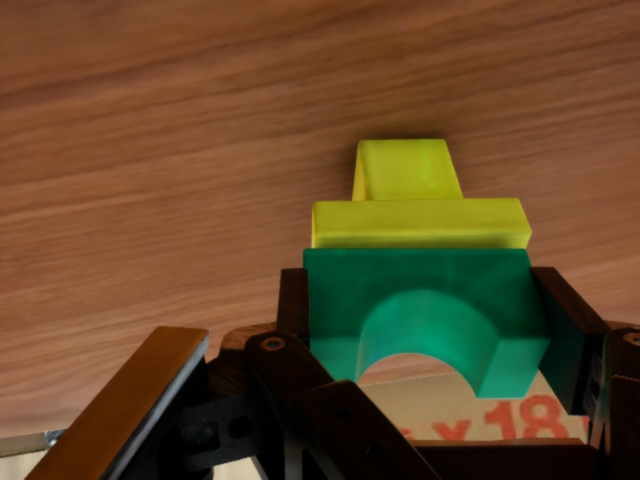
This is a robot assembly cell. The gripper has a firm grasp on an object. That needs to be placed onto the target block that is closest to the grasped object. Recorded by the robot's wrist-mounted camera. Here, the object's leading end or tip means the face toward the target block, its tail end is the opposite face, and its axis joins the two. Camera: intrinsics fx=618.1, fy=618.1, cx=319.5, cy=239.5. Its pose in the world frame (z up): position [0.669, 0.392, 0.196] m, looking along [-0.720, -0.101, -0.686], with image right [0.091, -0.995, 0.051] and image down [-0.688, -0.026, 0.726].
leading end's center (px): (408, 281)
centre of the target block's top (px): (418, 268)
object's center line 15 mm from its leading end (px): (415, 323)
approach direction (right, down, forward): [-0.05, -0.73, 0.69]
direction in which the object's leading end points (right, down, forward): [-0.02, -0.73, 0.69]
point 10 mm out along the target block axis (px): (423, 295)
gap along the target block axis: 3.6 mm
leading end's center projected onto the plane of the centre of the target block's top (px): (406, 271)
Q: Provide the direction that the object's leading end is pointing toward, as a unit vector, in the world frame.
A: [0.00, -0.03, -1.00]
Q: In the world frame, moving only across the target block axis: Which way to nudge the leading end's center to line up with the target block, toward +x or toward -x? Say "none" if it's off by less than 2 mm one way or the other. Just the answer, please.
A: none
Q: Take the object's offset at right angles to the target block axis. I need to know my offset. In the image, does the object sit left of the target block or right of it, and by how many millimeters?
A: Left of it, 3.3 mm
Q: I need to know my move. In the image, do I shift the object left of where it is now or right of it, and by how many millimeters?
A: Right of it, 3.3 mm
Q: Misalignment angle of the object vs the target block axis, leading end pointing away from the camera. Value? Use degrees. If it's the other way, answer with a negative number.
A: 0
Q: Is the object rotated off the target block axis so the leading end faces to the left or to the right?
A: right
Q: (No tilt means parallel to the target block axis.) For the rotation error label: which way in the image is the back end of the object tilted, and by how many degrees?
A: Left, 2°
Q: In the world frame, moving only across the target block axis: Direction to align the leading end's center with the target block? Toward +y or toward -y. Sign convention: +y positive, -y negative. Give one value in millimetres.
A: -3.1
